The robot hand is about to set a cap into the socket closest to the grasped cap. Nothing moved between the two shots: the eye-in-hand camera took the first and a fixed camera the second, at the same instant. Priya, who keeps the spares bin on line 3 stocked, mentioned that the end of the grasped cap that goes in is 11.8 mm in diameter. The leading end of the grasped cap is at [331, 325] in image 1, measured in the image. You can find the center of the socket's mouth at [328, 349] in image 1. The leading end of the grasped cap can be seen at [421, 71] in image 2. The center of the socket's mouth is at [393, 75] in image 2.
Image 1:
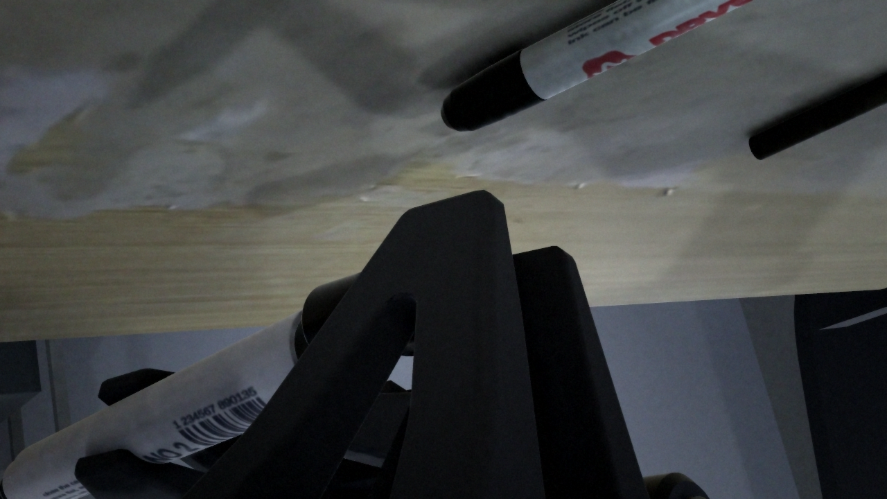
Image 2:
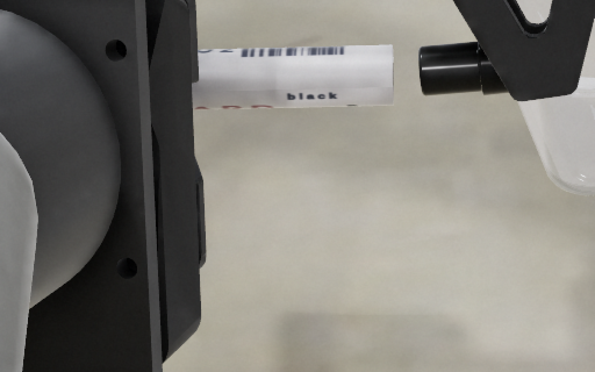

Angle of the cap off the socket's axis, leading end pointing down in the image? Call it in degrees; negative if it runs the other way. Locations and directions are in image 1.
-6
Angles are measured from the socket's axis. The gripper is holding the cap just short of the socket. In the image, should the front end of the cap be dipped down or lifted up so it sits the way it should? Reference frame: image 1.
down
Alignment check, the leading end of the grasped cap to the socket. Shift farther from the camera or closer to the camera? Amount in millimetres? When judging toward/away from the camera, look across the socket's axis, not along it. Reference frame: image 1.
farther, 3.3 mm
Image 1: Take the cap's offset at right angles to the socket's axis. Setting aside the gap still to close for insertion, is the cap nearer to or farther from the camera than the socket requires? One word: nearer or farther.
nearer
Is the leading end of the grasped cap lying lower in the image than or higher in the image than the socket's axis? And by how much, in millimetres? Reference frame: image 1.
higher, 3.0 mm
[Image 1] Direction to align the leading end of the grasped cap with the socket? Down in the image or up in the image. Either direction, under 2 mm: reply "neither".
down
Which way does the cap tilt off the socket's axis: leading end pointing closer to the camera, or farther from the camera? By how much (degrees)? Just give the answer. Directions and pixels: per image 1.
closer, 1°
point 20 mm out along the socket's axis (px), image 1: [417, 309]
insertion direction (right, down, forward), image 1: [-0.68, 0.33, 0.65]
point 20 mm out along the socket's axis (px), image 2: [479, 73]
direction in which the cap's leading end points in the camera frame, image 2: [-0.98, 0.07, 0.16]
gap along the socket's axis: 6.5 mm
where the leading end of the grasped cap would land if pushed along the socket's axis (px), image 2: [393, 72]
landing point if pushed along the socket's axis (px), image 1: [304, 337]
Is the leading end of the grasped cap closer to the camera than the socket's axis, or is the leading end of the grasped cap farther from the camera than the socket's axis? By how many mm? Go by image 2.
farther, 4.4 mm
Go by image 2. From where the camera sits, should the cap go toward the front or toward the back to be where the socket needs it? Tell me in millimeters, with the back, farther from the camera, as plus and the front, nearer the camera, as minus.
-4.4 mm
